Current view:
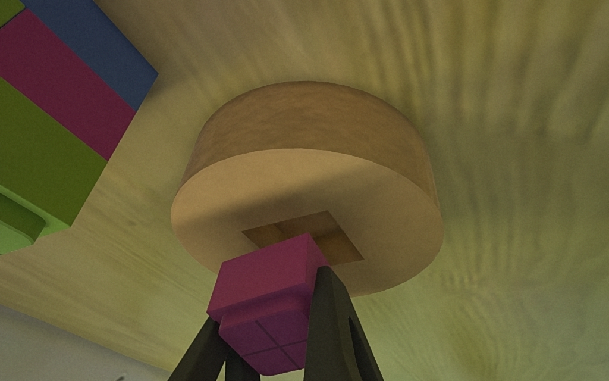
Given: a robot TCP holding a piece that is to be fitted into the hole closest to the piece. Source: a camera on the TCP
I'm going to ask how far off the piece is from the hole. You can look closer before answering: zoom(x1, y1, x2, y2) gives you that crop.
zoom(140, 141, 380, 381)
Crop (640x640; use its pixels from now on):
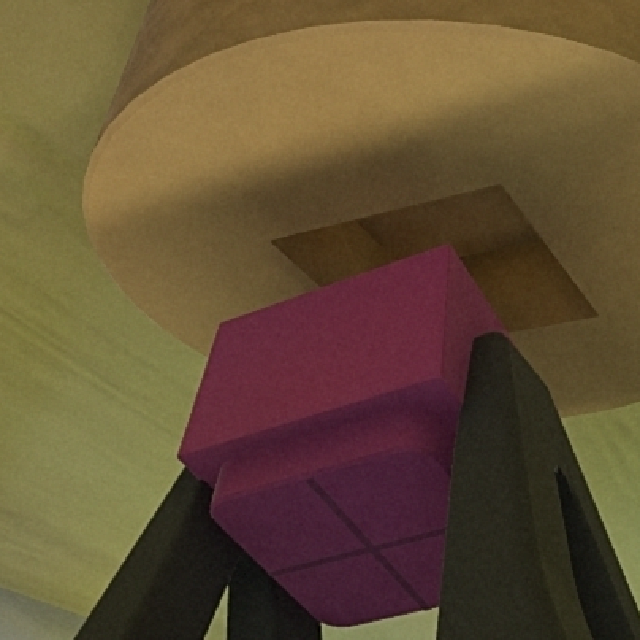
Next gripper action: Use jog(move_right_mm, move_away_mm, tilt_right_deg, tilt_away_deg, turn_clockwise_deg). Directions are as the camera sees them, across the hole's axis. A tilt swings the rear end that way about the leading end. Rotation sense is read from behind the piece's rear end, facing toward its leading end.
jog(4.9, -2.1, 0, 15, 0)
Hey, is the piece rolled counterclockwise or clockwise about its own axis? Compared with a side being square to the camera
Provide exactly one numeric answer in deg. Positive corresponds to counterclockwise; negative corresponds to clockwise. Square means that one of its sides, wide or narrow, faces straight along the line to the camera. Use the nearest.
33
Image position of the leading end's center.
x=392, y=369
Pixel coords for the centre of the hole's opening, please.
x=439, y=279
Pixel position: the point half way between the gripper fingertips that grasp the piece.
x=380, y=395
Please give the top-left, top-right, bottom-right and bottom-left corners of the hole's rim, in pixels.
x=268, y=240, x=500, y=183, x=599, y=316, x=393, y=353
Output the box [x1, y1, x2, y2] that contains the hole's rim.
[268, 183, 599, 353]
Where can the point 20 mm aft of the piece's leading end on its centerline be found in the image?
x=376, y=512
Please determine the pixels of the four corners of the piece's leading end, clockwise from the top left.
x=217, y=323, x=449, y=243, x=559, y=412, x=346, y=472
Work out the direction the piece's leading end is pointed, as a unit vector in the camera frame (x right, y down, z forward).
[0.05, -0.57, 0.82]
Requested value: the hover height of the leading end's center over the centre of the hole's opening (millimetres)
12.3 mm
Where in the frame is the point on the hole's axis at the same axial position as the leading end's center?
x=432, y=365
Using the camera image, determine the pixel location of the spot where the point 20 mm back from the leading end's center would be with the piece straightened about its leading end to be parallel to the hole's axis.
x=374, y=534
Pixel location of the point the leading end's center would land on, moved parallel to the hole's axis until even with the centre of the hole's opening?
x=402, y=284
